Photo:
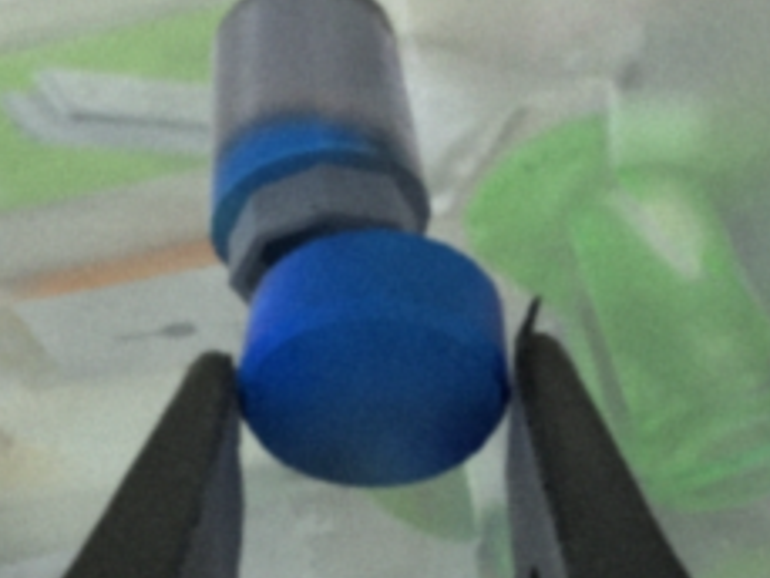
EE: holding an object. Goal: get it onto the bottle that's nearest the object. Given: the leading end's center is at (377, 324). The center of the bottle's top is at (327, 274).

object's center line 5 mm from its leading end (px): (375, 365)
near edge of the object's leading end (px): (369, 229)
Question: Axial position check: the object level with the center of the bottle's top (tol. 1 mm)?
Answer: no
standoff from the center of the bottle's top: 8.1 mm
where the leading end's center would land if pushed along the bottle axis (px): (367, 259)
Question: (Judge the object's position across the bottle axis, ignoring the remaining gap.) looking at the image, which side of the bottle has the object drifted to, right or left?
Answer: right
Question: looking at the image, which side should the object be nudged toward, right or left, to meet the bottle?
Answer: left
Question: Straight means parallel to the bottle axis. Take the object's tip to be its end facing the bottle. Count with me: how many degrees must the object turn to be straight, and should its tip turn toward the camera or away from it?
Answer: 8 degrees, toward the camera.
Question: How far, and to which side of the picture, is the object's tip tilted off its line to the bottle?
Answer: 8° to the right
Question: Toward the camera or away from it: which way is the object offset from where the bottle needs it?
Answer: Toward
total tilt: 12 deg
